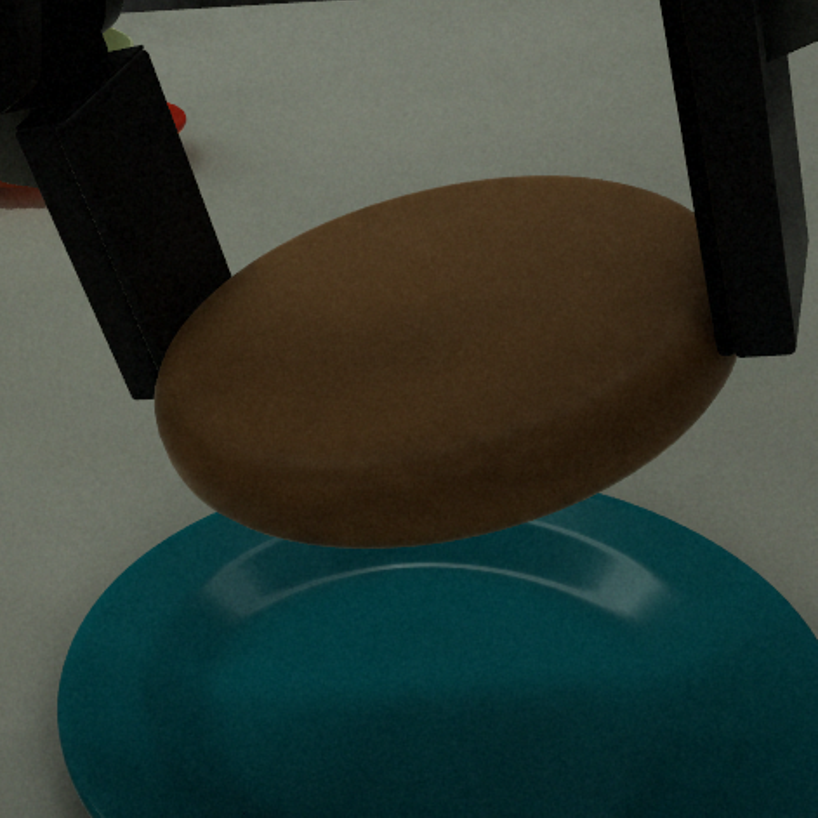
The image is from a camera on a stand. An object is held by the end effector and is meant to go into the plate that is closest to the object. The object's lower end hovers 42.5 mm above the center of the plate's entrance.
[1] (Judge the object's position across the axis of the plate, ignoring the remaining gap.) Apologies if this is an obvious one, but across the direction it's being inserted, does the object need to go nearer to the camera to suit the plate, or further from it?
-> further
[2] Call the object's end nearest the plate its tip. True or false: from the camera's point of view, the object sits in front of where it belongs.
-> True
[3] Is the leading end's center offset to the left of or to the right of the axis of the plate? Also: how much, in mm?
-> 1.4 mm right
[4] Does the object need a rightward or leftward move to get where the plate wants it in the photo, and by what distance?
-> Leftward, 1.4 mm
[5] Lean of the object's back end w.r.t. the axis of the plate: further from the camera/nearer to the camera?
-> Nearer
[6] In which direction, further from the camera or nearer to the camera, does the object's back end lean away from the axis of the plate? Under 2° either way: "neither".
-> Nearer
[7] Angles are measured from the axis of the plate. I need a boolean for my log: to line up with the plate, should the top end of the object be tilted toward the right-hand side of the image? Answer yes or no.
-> yes
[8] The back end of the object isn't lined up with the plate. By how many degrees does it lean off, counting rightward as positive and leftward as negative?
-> -12.7°
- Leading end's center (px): (443, 374)
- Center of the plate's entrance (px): (432, 650)
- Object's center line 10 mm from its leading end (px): (423, 300)
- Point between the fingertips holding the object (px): (451, 362)
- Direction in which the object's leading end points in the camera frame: [0.29, 0.82, 0.50]
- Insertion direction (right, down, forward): [0.06, 0.90, 0.44]
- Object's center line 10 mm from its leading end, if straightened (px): (443, 293)
